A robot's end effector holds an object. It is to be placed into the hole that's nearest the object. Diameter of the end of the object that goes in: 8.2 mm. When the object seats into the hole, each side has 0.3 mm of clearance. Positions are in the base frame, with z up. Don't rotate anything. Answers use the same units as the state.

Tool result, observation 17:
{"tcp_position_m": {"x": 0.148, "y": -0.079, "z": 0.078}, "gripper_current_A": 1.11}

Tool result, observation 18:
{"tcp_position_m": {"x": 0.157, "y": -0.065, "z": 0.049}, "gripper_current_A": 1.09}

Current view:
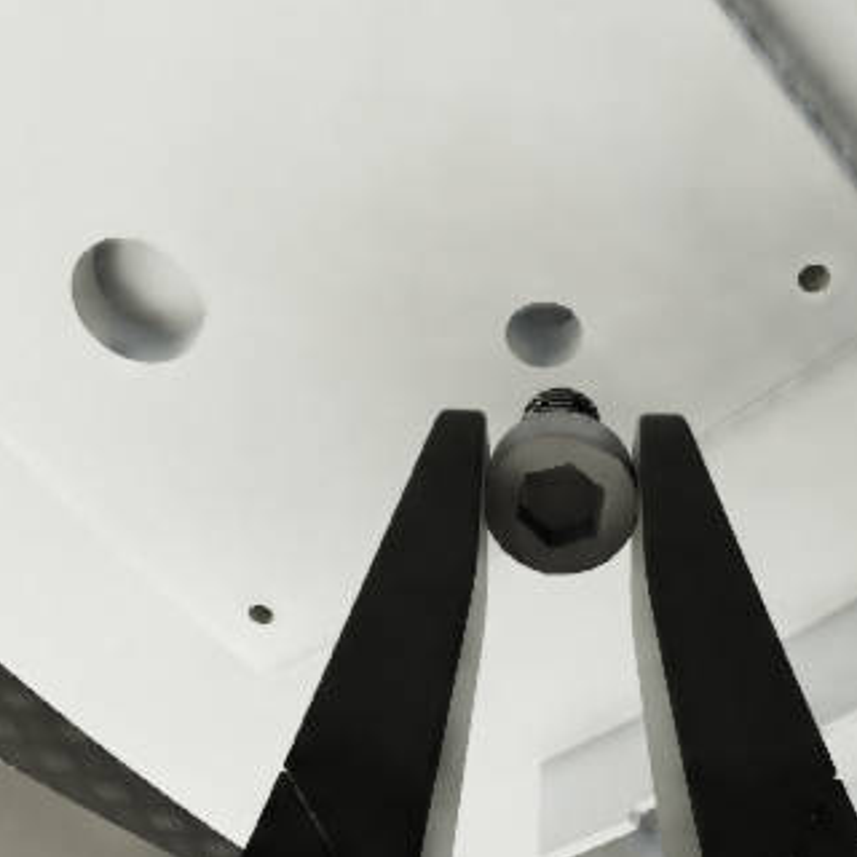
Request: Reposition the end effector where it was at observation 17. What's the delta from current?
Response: {"x": -0.009, "y": -0.014, "z": 0.029}
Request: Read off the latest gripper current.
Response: 1.09 A
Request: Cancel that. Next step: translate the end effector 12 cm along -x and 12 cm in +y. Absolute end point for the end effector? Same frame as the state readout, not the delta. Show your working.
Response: Now at {"x": 0.157, "y": -0.065, "z": 0.049}
Move by {"x": -0.120, "y": 0.120, "z": 0.000}
x: 0.157 - 0.120 = 0.037
y: -0.065 + 0.120 = 0.055
z: 0.049 + 0.000 = 0.049
=> {"x": 0.037, "y": 0.055, "z": 0.049}
